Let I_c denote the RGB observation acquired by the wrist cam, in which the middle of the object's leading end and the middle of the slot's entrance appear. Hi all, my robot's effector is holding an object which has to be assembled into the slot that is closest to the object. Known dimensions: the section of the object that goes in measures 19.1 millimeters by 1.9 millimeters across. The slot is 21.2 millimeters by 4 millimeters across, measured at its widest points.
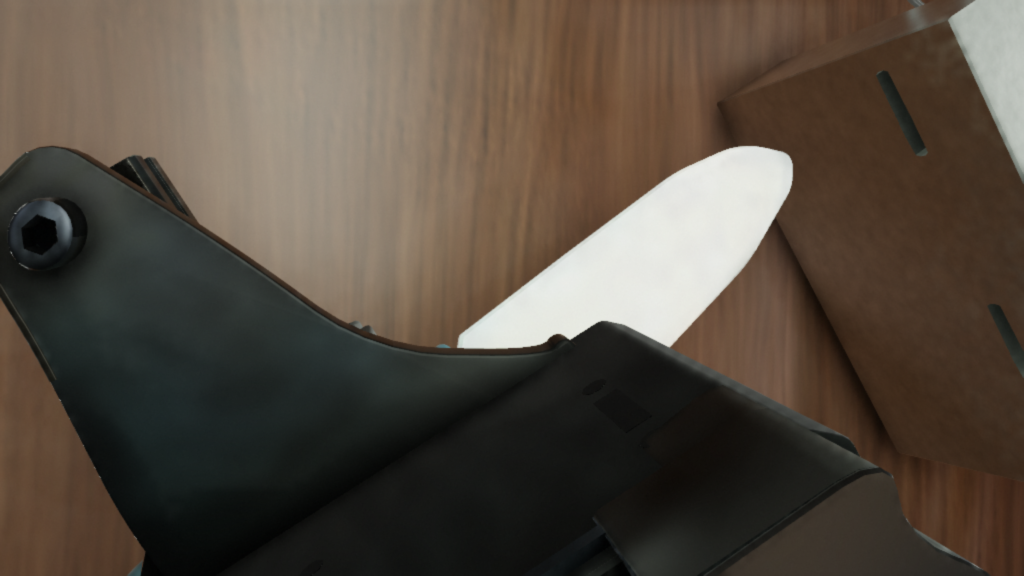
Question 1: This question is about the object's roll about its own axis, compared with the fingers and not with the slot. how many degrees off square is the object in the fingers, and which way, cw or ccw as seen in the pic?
4° ccw
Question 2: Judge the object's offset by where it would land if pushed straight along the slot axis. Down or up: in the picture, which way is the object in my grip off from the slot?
up
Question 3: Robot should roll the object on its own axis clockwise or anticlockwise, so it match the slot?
clockwise
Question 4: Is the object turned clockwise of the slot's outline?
No.
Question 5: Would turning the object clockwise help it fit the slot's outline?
Yes.
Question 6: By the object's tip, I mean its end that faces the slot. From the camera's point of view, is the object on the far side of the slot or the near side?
The near side
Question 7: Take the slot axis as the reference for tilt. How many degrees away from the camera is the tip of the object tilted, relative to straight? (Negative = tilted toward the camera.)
7°
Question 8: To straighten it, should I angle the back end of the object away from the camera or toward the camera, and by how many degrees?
Away from the camera, 7 degrees
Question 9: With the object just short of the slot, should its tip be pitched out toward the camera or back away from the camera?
Out toward the camera
